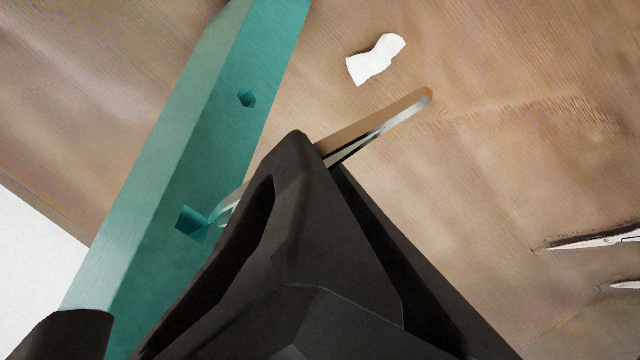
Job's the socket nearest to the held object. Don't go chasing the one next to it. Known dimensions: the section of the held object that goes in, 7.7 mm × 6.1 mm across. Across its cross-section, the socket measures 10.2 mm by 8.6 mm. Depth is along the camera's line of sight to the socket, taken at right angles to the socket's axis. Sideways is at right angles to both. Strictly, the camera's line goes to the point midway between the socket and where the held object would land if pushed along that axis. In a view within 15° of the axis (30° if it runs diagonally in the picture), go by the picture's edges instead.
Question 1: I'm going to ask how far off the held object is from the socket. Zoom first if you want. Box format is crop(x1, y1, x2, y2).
crop(140, 160, 250, 270)
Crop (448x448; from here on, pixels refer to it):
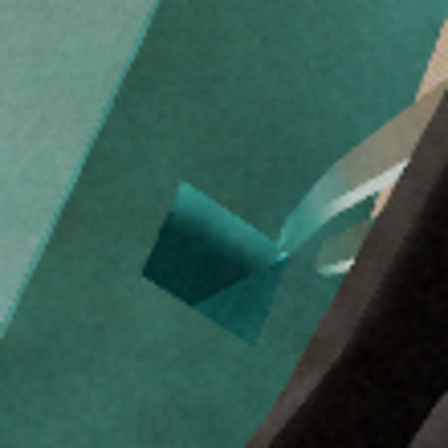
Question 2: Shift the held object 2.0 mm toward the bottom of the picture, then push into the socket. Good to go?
No. That move goes the wrong way. Turn the held object 4° clockwise, as seen from its back end. Move the held object 2.0 mm toward the top of the picture. Then slide it straight in.
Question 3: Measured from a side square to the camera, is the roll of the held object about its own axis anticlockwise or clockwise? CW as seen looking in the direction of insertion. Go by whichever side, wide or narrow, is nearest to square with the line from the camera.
Anticlockwise
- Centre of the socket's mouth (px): (218, 263)
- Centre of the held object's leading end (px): (306, 247)
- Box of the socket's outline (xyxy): [140, 180, 291, 347]
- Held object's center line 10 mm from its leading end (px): (383, 201)
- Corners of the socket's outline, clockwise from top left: (182, 180), (291, 252), (254, 347), (140, 274)
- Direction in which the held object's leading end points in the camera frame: [-0.63, 0.35, 0.69]
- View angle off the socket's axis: 37°
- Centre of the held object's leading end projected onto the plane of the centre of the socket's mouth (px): (229, 288)
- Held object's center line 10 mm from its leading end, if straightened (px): (388, 203)
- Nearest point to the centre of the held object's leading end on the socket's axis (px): (295, 221)
